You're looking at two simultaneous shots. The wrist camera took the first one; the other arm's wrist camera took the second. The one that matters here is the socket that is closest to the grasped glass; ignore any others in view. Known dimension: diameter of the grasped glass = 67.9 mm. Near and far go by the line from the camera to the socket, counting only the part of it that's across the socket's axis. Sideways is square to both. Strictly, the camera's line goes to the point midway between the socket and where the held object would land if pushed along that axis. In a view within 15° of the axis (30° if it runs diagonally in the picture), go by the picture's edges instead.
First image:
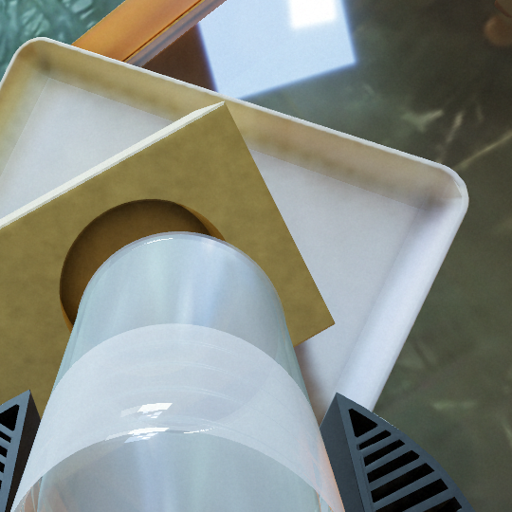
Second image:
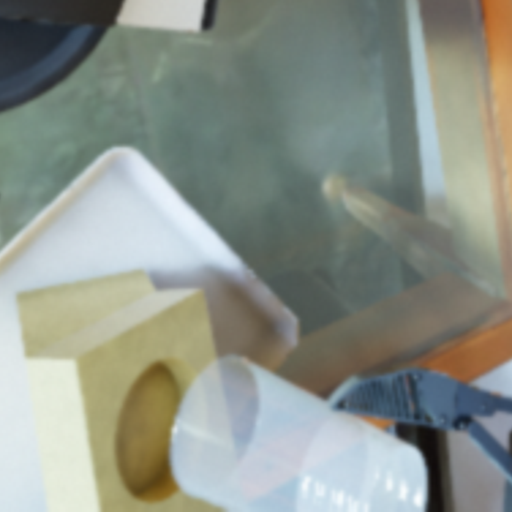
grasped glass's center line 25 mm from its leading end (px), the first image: (178, 359)
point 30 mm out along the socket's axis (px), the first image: (165, 307)
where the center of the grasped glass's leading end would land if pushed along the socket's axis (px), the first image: (159, 308)
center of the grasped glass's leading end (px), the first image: (179, 334)
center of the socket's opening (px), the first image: (149, 289)
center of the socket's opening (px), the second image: (163, 427)
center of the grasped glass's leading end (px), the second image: (217, 423)
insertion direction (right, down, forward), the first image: [-0.10, -0.13, 0.99]
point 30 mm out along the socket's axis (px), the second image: (200, 430)
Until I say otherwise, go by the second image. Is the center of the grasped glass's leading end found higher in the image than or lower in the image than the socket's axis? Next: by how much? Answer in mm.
3.8 mm higher
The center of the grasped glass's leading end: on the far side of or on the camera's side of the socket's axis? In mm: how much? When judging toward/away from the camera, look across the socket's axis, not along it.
7.5 mm to the far side
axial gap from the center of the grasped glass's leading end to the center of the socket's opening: 35.1 mm
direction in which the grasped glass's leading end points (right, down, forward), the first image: [0.12, -0.14, 0.98]
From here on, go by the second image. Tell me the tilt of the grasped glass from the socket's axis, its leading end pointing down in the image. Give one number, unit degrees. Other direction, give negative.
-13
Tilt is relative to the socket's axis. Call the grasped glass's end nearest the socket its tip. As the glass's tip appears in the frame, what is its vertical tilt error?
Tip tilted up
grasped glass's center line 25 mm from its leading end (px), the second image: (249, 438)
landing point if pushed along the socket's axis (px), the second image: (174, 419)
